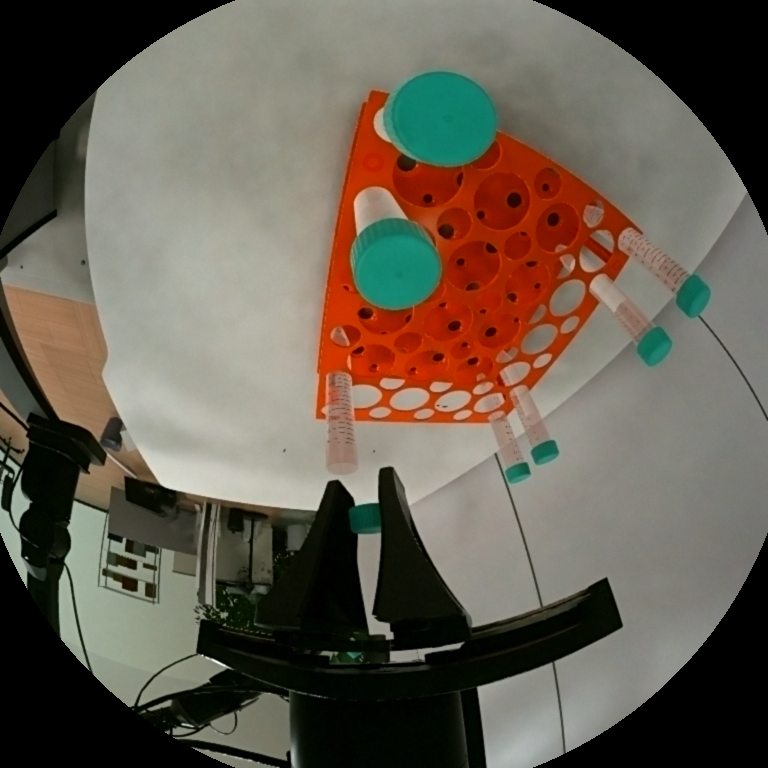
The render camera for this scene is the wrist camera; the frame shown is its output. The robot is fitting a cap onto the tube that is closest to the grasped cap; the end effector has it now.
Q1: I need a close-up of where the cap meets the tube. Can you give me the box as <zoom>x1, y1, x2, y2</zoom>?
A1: <zoom>290, 410, 430, 550</zoom>
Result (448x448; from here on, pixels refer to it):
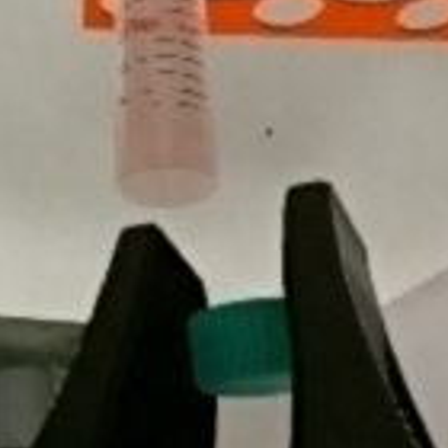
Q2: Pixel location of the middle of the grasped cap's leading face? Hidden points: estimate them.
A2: (258, 317)
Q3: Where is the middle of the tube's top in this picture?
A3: (168, 190)
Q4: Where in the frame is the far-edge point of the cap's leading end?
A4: (257, 334)
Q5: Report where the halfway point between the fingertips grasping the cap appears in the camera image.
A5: (247, 239)
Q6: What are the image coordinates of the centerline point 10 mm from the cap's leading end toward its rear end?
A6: (265, 381)
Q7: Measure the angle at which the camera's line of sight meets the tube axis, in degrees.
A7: 68 degrees
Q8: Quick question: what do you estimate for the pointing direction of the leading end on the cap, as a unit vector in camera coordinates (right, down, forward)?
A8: [-0.12, -0.76, 0.64]
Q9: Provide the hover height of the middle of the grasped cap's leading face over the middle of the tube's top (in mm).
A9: 23.3 mm
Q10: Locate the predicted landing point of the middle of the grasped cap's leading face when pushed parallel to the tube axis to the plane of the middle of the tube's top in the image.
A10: (244, 176)
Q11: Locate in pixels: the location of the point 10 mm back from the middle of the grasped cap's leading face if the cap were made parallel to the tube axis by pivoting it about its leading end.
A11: (265, 381)
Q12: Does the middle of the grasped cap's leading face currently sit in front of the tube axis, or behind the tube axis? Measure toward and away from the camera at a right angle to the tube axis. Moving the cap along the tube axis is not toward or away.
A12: in front
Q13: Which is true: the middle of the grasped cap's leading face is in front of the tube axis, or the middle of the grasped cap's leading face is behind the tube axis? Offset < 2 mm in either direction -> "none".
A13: in front
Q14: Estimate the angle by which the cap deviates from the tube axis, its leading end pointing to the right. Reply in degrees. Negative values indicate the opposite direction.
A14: 0
